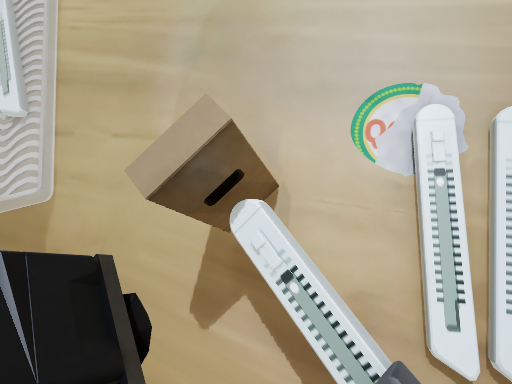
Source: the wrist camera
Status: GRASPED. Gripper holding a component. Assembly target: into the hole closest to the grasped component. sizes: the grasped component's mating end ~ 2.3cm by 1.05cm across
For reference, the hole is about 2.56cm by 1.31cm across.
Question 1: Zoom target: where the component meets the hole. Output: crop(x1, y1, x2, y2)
crop(130, 110, 350, 330)
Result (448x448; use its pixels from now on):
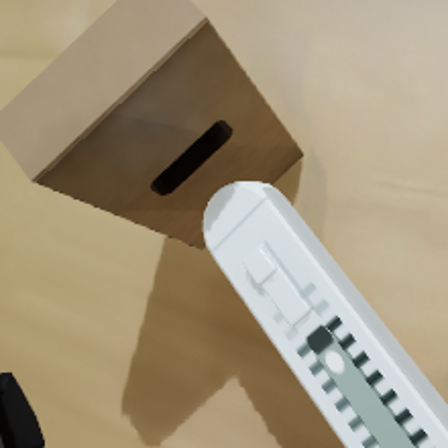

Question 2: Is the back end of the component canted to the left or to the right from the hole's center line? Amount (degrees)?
left, 5°

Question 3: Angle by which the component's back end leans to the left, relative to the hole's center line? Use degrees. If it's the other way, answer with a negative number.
5

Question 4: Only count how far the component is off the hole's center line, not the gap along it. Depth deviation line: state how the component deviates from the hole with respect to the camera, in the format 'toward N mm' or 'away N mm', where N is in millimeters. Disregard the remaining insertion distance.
away 5 mm

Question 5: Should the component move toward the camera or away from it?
toward

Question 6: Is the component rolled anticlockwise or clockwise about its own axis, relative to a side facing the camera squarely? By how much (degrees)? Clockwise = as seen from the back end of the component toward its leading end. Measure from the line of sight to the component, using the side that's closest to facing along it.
anticlockwise, 24°

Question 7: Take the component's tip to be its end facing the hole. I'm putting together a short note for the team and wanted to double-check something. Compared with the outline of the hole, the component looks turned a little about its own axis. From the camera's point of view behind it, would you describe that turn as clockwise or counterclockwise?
Counterclockwise

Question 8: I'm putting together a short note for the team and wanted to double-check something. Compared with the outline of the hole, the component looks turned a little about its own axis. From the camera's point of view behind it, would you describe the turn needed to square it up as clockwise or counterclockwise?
Clockwise

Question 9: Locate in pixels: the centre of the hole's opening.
(192, 159)

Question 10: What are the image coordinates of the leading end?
(223, 192)

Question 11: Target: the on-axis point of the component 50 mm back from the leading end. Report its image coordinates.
(342, 354)

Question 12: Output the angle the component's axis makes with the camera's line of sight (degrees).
68°

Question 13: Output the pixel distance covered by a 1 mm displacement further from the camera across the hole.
1.6

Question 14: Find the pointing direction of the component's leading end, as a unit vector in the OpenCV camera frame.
[-0.57, -0.73, 0.37]

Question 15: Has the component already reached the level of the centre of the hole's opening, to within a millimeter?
no

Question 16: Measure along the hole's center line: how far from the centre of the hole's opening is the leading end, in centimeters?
1.1 cm

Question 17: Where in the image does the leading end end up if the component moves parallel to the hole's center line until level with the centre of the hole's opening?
(198, 164)

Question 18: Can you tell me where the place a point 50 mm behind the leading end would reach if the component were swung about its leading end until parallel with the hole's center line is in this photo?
(356, 343)
